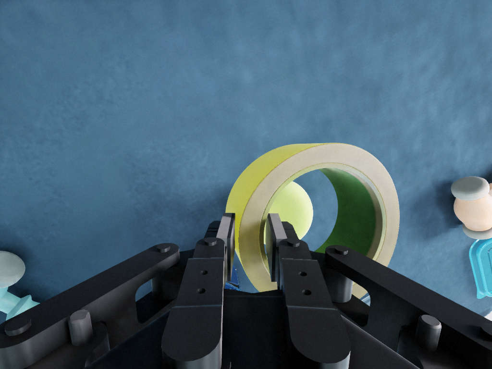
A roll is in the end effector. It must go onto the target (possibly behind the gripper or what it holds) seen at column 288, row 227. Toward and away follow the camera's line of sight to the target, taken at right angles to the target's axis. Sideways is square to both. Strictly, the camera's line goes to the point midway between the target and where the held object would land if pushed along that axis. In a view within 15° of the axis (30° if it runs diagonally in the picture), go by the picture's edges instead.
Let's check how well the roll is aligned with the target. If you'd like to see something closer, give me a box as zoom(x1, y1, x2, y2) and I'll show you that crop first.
zoom(210, 120, 390, 300)
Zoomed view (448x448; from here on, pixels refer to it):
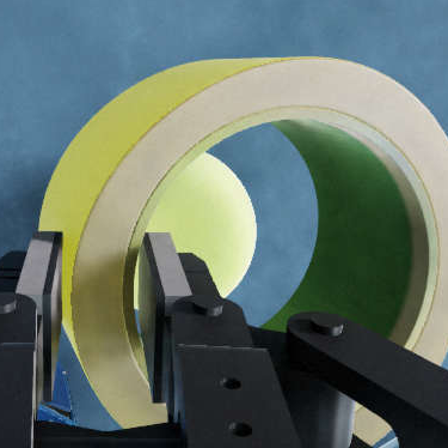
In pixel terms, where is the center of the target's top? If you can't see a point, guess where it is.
[195, 268]
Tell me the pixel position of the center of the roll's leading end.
[207, 228]
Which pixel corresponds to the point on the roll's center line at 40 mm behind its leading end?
[270, 267]
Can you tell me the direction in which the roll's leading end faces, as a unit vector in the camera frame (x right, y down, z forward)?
[-0.22, -0.14, 0.97]
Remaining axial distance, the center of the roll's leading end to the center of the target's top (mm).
14.4 mm
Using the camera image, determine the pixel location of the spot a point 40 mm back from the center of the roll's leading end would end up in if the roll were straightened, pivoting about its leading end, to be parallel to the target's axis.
[260, 294]
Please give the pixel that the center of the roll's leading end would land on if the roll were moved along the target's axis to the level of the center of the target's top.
[192, 210]
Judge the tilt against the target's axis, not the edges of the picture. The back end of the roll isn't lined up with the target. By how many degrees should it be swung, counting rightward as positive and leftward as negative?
-8°
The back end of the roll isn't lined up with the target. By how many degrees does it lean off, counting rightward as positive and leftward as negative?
+8°
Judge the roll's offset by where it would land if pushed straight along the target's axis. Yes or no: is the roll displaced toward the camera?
Yes
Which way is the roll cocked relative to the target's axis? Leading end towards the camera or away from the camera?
away
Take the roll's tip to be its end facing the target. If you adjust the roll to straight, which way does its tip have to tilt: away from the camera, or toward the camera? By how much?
Toward the camera, 6 degrees
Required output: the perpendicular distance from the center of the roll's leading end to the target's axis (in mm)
21.4 mm
